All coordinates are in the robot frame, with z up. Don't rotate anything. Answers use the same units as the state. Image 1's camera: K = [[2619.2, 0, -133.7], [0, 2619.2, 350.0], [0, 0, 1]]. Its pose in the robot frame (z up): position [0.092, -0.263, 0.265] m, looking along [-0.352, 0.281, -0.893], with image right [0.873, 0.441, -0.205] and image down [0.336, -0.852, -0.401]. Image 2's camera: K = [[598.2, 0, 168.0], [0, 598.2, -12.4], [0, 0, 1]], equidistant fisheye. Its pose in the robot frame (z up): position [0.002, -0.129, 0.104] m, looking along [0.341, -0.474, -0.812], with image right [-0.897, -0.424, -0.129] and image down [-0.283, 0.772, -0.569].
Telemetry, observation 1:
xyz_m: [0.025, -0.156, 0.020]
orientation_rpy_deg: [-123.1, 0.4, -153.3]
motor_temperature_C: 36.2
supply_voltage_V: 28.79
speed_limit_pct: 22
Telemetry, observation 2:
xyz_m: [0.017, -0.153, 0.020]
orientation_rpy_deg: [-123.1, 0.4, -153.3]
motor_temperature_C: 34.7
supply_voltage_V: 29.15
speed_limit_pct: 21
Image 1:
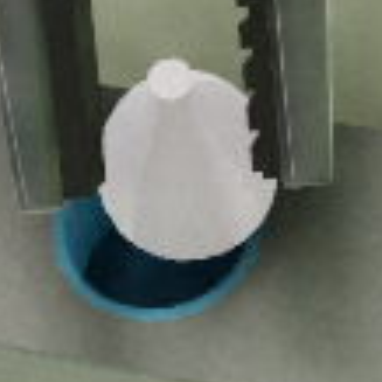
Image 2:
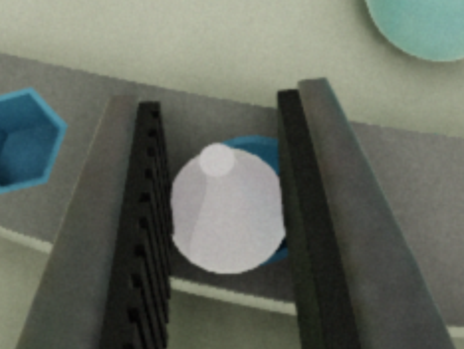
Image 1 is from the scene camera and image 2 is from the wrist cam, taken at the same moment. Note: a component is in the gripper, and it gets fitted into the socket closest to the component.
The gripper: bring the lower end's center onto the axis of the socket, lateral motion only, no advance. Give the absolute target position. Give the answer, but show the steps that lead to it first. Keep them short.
Now at [0.017, -0.153, 0.020]
Move by [-0.002, -0.005, 0.000]
x: 0.017 - 0.002 = 0.015
y: -0.153 - 0.005 = -0.158
z: 0.020 + 0.000 = 0.020
So: [0.015, -0.158, 0.020]
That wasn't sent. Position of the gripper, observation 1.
[0.025, -0.156, 0.020]
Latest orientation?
[-123.1, 0.4, -153.3]
